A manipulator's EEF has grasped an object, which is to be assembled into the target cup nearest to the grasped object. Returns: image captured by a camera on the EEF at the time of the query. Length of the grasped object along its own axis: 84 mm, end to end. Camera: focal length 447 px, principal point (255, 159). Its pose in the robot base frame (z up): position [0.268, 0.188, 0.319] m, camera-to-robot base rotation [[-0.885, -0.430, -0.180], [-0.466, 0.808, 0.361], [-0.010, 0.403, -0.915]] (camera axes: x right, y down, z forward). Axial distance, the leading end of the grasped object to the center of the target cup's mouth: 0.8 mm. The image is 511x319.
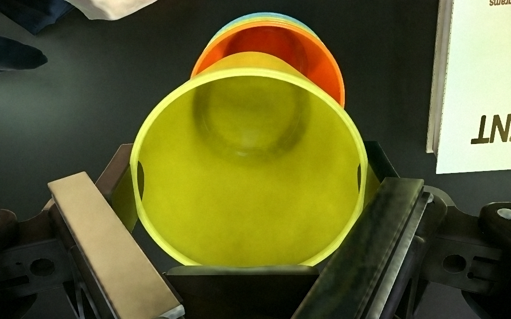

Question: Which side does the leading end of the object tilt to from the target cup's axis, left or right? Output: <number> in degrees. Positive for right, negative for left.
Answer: 0
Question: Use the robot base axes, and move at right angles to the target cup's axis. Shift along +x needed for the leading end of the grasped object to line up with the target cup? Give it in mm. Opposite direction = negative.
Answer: -5.3
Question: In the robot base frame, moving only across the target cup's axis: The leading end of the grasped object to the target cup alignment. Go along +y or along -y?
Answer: -y
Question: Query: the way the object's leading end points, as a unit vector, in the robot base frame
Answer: [0.01, 0.00, -1.00]
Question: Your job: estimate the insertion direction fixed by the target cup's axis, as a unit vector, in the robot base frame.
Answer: [0.00, 0.00, -1.00]
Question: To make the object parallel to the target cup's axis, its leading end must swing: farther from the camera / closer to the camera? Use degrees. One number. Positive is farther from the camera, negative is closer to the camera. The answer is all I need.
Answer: 1
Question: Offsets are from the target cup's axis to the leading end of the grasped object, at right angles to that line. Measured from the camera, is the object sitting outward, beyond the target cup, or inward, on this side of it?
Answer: Outward
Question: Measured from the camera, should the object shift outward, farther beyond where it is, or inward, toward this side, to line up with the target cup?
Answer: Inward
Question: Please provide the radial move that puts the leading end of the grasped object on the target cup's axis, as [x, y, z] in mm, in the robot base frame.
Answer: [-5.3, -5.5, 0.0]
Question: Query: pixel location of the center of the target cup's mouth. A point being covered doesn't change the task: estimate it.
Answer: (266, 102)
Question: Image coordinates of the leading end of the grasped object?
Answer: (251, 107)
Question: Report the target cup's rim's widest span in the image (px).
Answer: 149
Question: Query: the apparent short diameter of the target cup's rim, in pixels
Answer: 143
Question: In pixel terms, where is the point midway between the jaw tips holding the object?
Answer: (249, 156)
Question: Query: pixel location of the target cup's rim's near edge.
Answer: (267, 25)
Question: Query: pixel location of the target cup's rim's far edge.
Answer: (264, 170)
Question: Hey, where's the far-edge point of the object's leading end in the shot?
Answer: (251, 155)
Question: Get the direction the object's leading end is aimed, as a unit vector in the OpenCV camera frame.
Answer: [0.00, -0.41, 0.91]
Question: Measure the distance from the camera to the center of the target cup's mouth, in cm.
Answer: 22.3 cm
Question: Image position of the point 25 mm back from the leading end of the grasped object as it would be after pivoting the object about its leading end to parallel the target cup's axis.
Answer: (250, 124)
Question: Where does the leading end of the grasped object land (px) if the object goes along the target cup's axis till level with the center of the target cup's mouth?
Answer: (251, 107)
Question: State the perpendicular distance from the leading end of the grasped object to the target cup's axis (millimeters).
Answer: 7.6
